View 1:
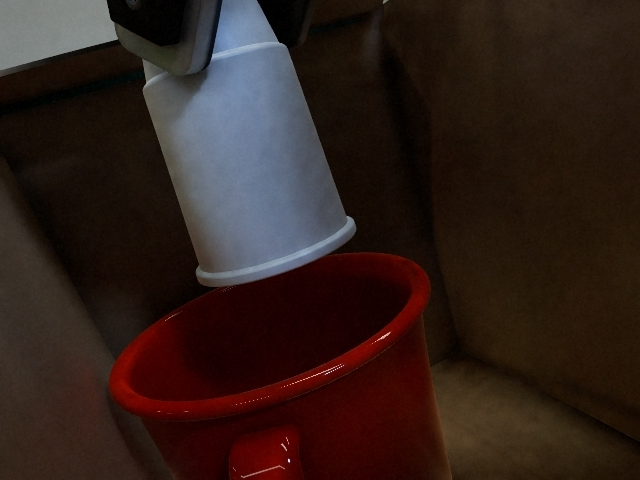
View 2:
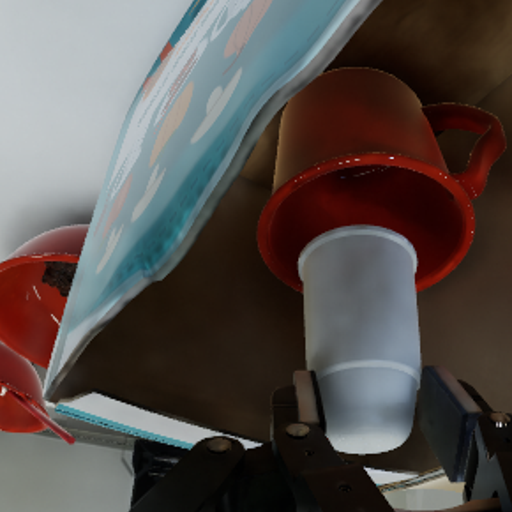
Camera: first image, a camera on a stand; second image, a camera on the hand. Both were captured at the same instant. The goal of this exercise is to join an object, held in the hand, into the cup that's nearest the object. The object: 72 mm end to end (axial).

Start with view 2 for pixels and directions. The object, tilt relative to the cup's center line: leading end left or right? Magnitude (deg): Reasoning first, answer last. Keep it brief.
Leading end at (357, 261)
50 mm back along its center line: (364, 381)
If it were straight, that would be at (365, 380)
The difference has a component of 1.8 px left
At about 3.01 px/mm, that's 1.8 / 3.01 = 0.6 mm
Its rear end leans asin(0.6 / 50) = 1° that way, so its leading end points right
Answer: 1 deg right
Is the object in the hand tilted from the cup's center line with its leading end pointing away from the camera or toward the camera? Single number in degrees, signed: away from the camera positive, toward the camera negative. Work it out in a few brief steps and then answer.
Leading end at (357, 261)
50 mm back along its center line: (364, 381)
If it were straight, that would be at (365, 380)
The difference has a component of 1.4 px away from the camera
At about 1.32 px/mm, that's 1.4 / 1.32 = 1.1 mm
Its rear end leans asin(1.1 / 50) = 1° that way, so its leading end points toward the camera
Answer: -1
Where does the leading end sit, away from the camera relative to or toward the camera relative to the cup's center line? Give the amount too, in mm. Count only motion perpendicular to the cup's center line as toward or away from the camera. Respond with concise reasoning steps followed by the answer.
View 2: leading end at (357, 261), cup at (367, 242)
View 1: leading end at (278, 256), cup at (268, 312)
Let g be the gap along the axis, d the offset away from view 2's camera, and s the offset to the right in view 2
s ≈ -4.8 mm
In view 2 it looks 6.9 mm out along the axis: 0.76 g + 0.65 d + 0.01 s = 6.9
In view 1 it looks 7.6 mm across the axis (right is positive): -0.85 d - 0.53 s = 7.6
Solving: g = 14.2 mm, d = -5.9 mm
Answer: 5.9 mm toward
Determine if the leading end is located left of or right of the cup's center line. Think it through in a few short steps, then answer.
Leading end at (357, 261), cup at (367, 242)
Gap along the axis ≈ 14.3 mm
Pushed straight in, it lands at (354, 233)
Its miss has a component of 11.8 px left
Scale that way ≈ 2.47 px/mm
Offset = 11.8 / 2.47 = 4.8 mm
Answer: left
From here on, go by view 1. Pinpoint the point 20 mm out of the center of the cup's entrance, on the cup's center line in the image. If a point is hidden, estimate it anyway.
(246, 246)
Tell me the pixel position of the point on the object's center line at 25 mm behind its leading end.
(249, 169)
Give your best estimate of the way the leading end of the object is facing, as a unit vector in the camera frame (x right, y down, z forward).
[0.29, 0.93, 0.22]
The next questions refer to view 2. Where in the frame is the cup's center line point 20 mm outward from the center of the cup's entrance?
(371, 281)
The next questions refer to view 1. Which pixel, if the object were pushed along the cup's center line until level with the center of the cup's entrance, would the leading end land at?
(293, 302)
